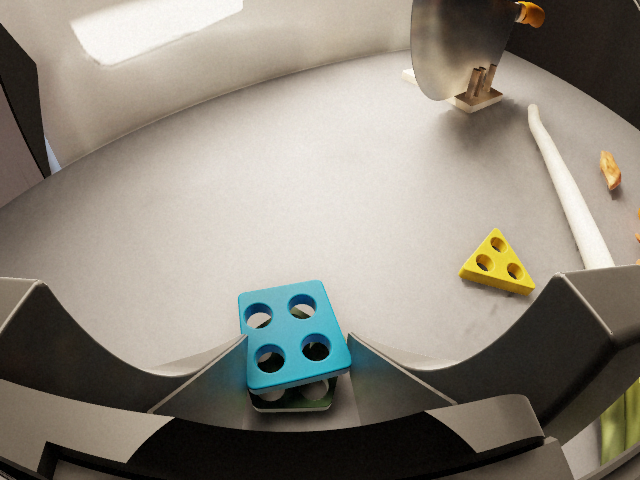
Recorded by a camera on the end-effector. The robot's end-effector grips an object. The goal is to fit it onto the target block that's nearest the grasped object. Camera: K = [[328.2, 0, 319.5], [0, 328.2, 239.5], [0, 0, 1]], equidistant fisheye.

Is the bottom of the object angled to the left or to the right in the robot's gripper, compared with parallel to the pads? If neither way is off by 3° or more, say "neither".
neither

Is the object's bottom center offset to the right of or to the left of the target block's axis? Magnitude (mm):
left, 0.4 mm

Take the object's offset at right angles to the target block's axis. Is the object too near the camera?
No

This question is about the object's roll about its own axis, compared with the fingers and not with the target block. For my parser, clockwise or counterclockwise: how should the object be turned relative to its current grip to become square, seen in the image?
clockwise

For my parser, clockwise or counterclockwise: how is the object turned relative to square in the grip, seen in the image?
counterclockwise
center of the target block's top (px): [291, 358]
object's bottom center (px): [289, 337]
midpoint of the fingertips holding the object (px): [295, 341]
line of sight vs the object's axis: 24°
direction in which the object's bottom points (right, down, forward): [-0.05, 0.66, 0.75]
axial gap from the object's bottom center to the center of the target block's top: 5.6 mm
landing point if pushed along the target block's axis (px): [289, 342]
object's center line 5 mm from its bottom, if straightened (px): [288, 332]
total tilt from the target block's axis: 1°
